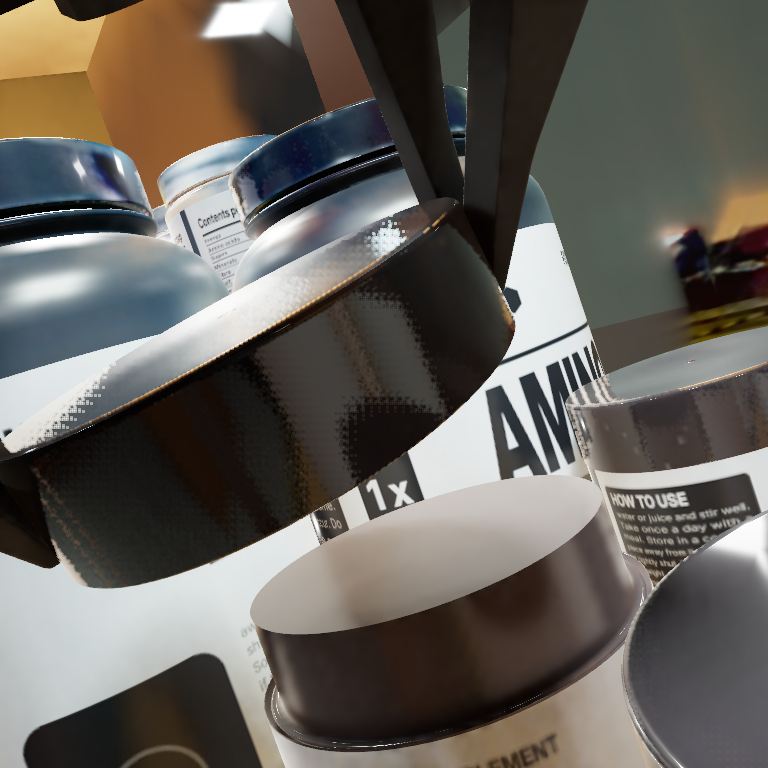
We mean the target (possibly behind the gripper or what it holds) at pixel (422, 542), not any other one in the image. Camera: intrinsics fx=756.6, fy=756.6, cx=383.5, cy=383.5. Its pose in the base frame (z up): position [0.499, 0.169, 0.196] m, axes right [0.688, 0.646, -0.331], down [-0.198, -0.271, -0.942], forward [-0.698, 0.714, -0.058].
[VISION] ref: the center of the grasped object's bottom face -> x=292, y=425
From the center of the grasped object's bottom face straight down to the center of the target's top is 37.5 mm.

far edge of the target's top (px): x=402, y=507
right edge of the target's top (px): x=589, y=480
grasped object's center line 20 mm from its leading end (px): x=239, y=334
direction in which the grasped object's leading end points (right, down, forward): [0.46, 0.85, 0.26]
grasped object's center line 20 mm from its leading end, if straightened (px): x=257, y=326
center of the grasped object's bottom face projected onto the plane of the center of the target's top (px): x=358, y=607
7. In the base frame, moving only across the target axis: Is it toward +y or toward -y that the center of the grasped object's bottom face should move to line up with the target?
+y
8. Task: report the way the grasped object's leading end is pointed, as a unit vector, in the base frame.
[-0.03, 0.25, -0.97]
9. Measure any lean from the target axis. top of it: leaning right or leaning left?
left
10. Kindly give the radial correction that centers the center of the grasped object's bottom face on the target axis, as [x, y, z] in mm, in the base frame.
[-8.7, 30.7, 0.0]
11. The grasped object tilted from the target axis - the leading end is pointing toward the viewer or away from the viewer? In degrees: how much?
away, 11°
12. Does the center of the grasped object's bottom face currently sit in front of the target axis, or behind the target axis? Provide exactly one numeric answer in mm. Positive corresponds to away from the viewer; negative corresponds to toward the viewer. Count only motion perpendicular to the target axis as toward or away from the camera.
-26.9
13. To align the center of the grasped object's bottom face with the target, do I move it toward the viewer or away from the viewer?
away
